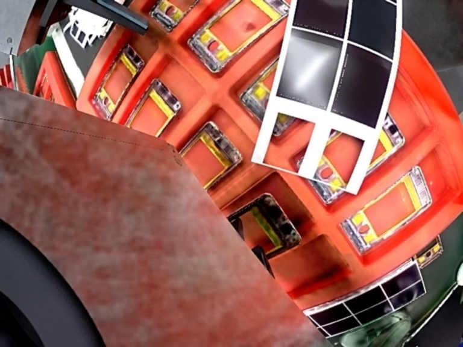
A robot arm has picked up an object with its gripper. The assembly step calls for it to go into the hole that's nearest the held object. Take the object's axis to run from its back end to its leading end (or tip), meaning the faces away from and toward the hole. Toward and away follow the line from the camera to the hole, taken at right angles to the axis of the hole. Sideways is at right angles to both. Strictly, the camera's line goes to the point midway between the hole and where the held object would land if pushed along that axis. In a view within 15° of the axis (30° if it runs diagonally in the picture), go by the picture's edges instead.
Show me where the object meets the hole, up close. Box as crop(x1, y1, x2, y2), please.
crop(120, 60, 340, 280)
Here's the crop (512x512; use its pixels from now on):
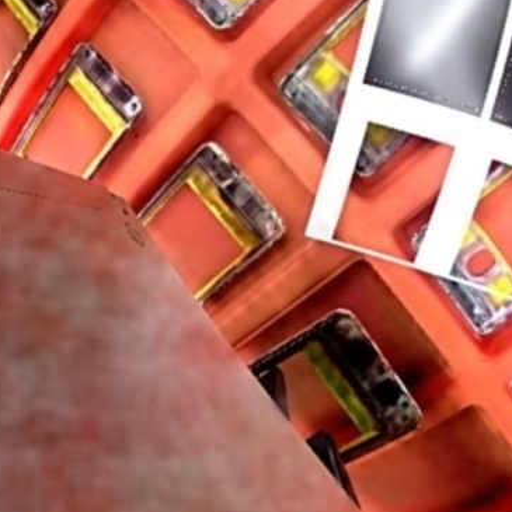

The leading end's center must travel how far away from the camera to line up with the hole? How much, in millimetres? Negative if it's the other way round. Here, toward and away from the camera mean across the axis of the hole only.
9.2

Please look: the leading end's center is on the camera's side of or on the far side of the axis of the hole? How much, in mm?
Camera's side, 9.2 mm

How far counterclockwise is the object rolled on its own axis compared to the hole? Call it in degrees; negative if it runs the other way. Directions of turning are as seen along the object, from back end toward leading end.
-5

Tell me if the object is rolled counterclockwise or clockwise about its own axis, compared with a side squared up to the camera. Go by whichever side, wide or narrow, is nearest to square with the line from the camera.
Clockwise

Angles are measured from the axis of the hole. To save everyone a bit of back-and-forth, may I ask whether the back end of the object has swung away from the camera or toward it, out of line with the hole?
Toward

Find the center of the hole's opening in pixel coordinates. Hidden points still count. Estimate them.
[289, 399]

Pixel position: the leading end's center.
[273, 425]

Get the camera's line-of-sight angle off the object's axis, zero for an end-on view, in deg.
35 degrees

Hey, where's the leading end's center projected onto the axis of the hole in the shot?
[266, 443]

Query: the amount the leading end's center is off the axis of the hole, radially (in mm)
9.3 mm
